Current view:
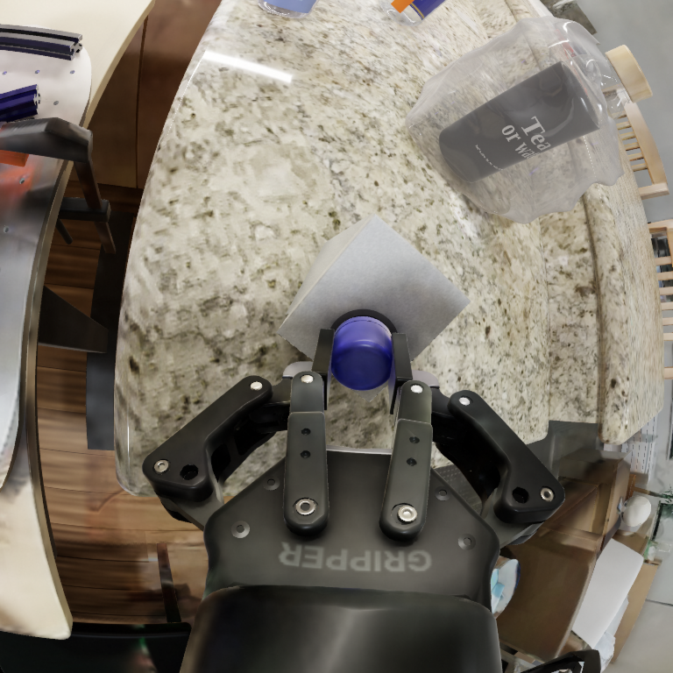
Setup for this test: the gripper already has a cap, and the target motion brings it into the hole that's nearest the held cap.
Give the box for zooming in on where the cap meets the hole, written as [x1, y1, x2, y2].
[290, 290, 410, 410]
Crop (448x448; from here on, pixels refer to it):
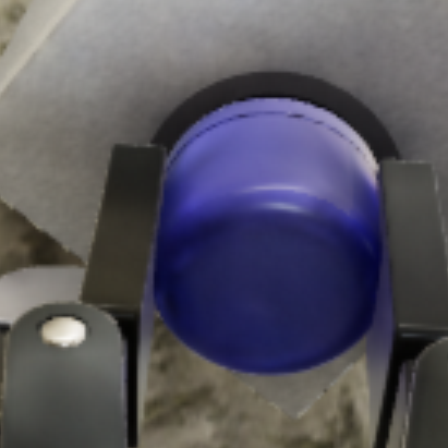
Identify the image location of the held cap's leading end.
[271, 194]
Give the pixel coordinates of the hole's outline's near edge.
[275, 93]
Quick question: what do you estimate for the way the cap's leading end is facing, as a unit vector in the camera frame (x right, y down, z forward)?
[0.08, -0.52, 0.85]
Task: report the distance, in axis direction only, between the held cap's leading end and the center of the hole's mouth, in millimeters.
5.9 mm
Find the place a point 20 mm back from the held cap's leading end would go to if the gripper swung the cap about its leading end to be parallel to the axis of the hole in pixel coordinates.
[269, 256]
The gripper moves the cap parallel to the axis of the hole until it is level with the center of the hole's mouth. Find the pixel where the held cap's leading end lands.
[271, 178]
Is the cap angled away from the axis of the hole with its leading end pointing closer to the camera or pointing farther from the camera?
closer
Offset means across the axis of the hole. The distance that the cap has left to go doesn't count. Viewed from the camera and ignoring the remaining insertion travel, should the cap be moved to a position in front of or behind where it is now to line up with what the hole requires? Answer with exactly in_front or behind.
behind
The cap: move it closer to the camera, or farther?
Farther
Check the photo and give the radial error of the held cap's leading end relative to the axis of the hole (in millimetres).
3.3 mm
